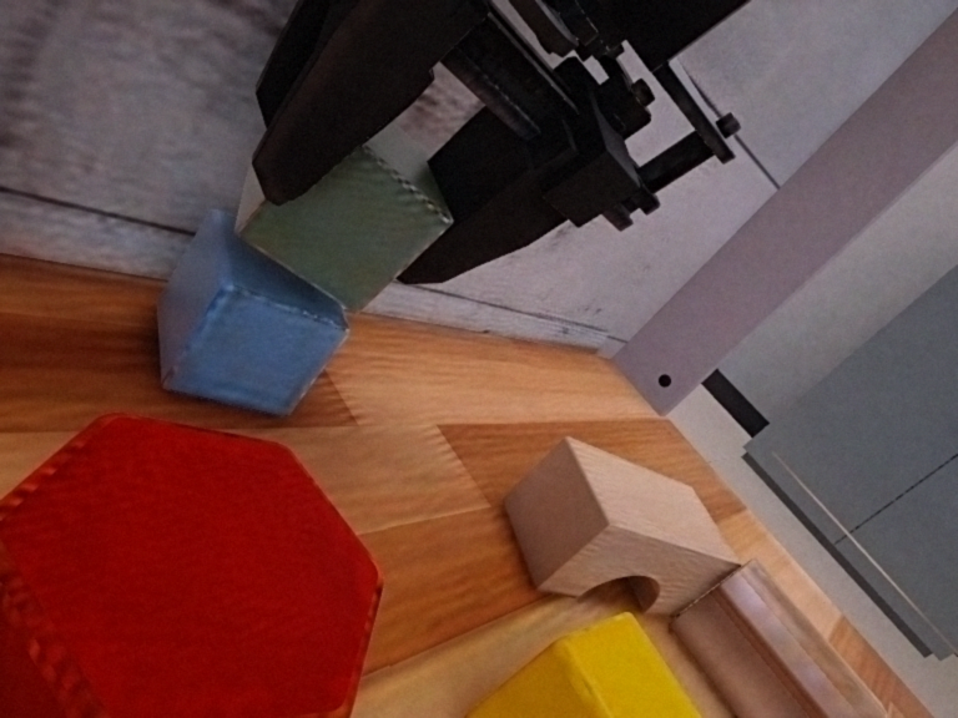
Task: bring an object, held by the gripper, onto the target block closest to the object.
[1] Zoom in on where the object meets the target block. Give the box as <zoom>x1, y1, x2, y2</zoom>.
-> <zoom>90, 40, 430, 380</zoom>
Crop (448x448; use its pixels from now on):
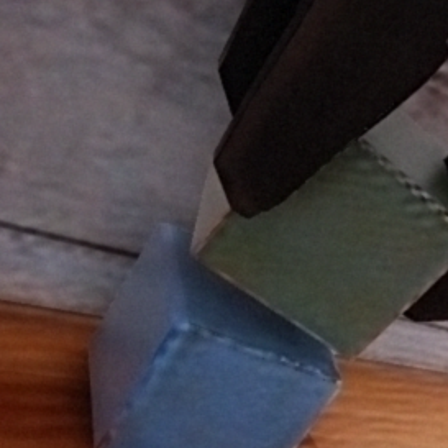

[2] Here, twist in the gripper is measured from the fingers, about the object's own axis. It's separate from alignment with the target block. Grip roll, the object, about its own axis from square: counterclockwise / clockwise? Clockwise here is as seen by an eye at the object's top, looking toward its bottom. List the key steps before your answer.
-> Across its bottom, its midline runs from (197, 209) to (348, 314)
Square in the fingers, that would run from (197, 219) to (346, 304)
So it's rolled about 11° clockwise
=> clockwise

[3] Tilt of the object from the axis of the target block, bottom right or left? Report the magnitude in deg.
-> left, 8 degrees

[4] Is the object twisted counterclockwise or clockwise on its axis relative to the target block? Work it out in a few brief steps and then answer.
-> Across its bottom, its midline runs from (197, 209) to (348, 314)
Matched to the target block, that would run from (197, 218) to (347, 304)
So it's rolled about 11° clockwise
=> clockwise

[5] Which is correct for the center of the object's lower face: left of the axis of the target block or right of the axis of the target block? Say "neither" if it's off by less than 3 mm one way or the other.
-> neither

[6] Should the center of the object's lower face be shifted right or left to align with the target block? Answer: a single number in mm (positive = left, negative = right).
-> 0.0

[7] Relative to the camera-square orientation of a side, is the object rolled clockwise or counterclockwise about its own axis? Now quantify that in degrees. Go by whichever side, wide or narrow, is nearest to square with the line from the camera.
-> counterclockwise, 18 degrees

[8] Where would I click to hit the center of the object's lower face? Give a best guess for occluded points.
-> (277, 265)

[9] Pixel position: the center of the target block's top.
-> (254, 300)

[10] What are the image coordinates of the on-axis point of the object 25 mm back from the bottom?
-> (379, 157)

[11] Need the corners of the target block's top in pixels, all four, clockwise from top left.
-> (160, 217), (312, 282), (348, 383), (178, 322)

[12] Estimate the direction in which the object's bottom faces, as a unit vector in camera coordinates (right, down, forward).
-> [-0.72, 0.60, 0.35]

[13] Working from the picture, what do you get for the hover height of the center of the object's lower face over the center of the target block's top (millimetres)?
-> 7.6 mm

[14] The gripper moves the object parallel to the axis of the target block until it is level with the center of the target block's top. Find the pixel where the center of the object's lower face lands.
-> (254, 299)
